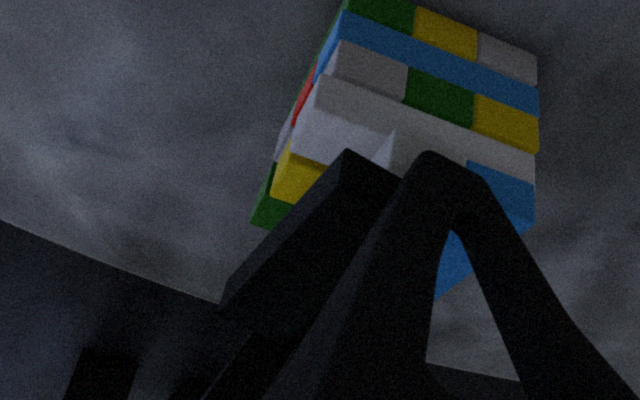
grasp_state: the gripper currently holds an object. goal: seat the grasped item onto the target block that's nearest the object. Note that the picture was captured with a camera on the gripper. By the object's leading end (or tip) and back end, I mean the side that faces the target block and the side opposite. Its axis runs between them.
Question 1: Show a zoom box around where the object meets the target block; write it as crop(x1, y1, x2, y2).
crop(140, 10, 460, 330)
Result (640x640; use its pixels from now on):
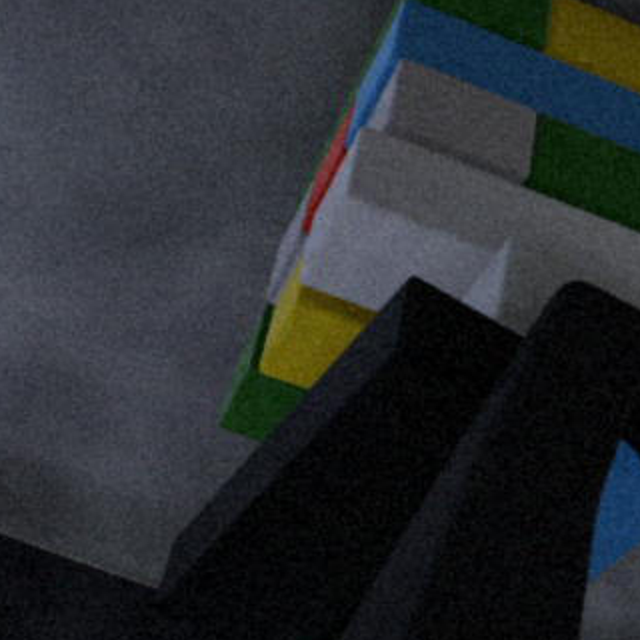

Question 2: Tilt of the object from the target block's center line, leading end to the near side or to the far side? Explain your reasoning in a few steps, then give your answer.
If it were straight, the object would be seen about 59° from end-on
It's seen about 50° from end-on
Its back end leans 59 - 50 = 9° to the near side, so its leading end points to the far side
Final answer: far side

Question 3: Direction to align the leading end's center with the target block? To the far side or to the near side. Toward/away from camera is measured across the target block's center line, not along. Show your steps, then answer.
Leading end at (346, 456), target block at (338, 360)
Gap along the axis ≈ 17.7 mm
Pushed straight on, it lands at (373, 321)
Its miss has a component of 44.7 px to the near side
Scale that way ≈ 5.19 px/mm
Offset = 44.7 / 5.19 = 8.6 mm
Final answer: far side

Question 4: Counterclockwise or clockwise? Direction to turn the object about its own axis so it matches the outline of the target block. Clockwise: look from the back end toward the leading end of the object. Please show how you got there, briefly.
Across its leading end, its midline runs from (277, 421) to (412, 490)
Matched to the target block, that would run from (272, 429) to (418, 483)
So it's rolled about 10° clockwise
Final answer: counterclockwise

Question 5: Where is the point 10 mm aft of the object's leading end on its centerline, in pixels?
(330, 533)

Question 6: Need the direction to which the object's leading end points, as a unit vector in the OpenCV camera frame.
[0.15, -0.71, 0.69]

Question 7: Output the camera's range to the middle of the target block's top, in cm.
15.3 cm

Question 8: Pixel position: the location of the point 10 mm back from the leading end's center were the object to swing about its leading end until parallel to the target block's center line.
(328, 541)

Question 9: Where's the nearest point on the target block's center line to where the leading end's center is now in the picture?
(309, 490)
